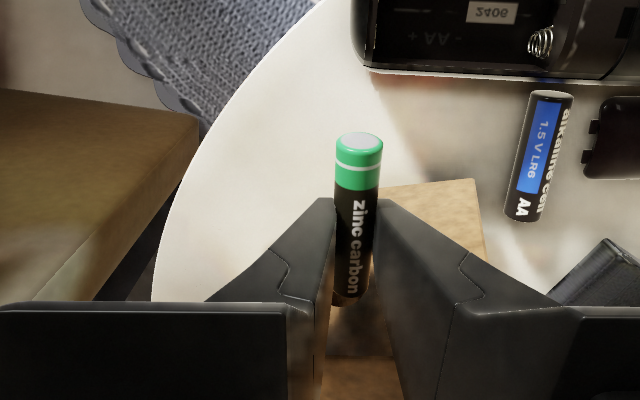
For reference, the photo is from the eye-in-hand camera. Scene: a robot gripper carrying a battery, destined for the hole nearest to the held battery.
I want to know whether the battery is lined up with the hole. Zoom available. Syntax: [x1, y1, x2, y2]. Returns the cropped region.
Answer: [250, 180, 470, 400]
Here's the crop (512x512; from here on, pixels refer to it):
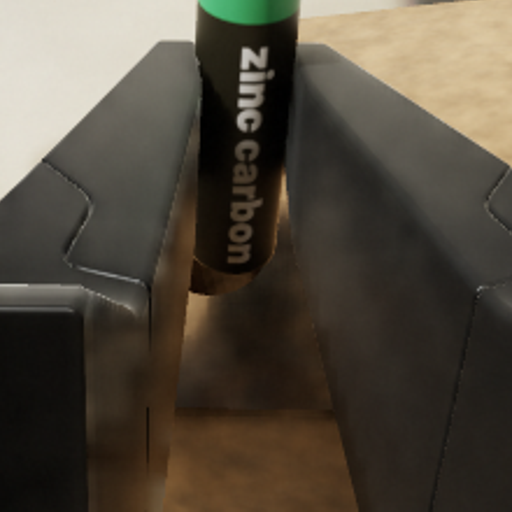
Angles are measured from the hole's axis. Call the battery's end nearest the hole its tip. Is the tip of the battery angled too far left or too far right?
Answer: Too far left
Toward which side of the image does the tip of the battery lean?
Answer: Left
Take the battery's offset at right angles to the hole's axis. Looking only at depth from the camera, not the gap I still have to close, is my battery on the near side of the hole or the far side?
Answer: It's on the near side.
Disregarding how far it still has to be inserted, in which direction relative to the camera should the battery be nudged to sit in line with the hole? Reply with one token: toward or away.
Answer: away
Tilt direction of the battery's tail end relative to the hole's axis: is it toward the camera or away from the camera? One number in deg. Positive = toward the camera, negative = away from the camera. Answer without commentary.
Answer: +8.6
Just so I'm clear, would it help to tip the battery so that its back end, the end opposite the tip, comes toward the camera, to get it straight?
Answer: No
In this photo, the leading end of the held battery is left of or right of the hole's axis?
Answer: Right
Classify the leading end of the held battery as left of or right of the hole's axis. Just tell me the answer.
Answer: Right
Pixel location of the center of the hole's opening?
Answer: (219, 263)
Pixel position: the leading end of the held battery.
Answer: (230, 251)
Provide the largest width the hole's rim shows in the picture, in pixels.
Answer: 92 px
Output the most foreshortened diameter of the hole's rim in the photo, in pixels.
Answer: 58 px
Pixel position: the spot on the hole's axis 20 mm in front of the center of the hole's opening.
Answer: (182, 124)
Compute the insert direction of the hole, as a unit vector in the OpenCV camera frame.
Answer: [0.23, 0.87, 0.43]
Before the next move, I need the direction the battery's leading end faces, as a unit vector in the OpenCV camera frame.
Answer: [-0.02, 0.83, 0.55]
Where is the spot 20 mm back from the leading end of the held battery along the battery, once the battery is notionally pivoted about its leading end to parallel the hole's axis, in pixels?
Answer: (193, 107)
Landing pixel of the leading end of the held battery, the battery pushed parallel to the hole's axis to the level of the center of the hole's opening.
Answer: (235, 271)
